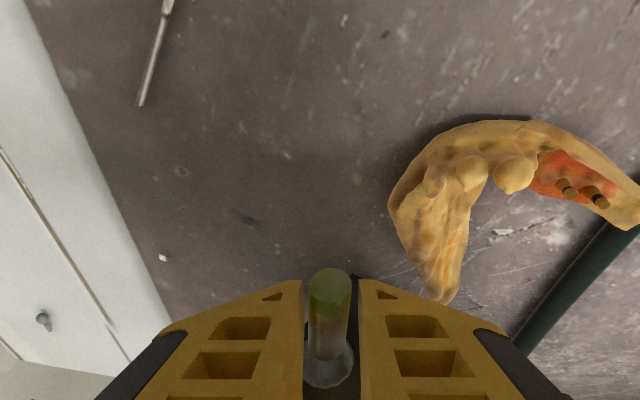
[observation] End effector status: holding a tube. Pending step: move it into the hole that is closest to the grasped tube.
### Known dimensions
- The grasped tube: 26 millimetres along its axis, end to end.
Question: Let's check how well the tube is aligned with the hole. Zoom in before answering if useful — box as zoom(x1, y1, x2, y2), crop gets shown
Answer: zoom(240, 220, 420, 400)
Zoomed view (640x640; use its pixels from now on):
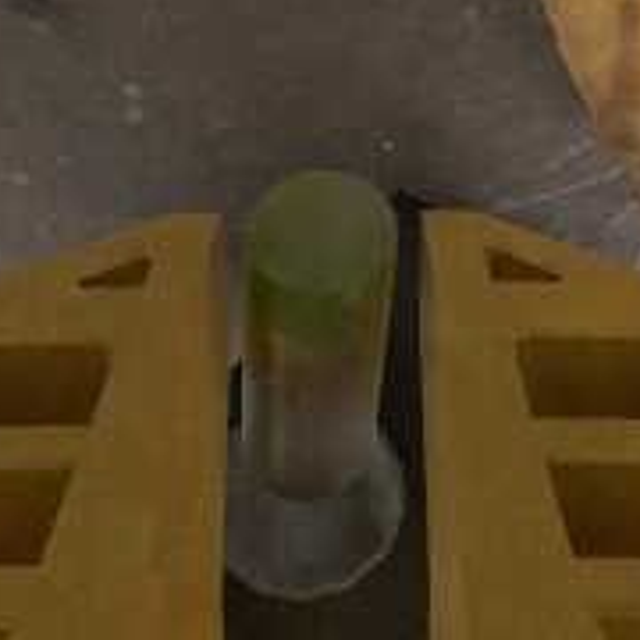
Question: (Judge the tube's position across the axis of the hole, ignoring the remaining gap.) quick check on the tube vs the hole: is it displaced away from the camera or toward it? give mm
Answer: away from the camera, 3 mm
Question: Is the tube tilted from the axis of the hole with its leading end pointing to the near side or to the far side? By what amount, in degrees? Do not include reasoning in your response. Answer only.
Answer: 0.0°
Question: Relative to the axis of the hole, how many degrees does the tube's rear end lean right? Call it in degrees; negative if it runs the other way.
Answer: 0.5
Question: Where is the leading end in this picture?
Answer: (307, 436)
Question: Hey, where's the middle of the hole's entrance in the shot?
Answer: (303, 491)
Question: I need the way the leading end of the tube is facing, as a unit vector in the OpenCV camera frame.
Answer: [-0.02, 0.82, 0.58]
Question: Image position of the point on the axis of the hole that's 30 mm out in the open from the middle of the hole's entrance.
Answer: (311, 258)
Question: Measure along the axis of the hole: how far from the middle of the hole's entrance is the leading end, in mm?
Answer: 3 mm
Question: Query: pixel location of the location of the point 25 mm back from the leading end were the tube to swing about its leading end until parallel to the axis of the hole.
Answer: (315, 242)
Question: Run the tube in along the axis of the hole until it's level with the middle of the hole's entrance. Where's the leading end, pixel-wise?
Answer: (307, 454)
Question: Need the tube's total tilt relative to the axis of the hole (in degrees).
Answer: 0.5°
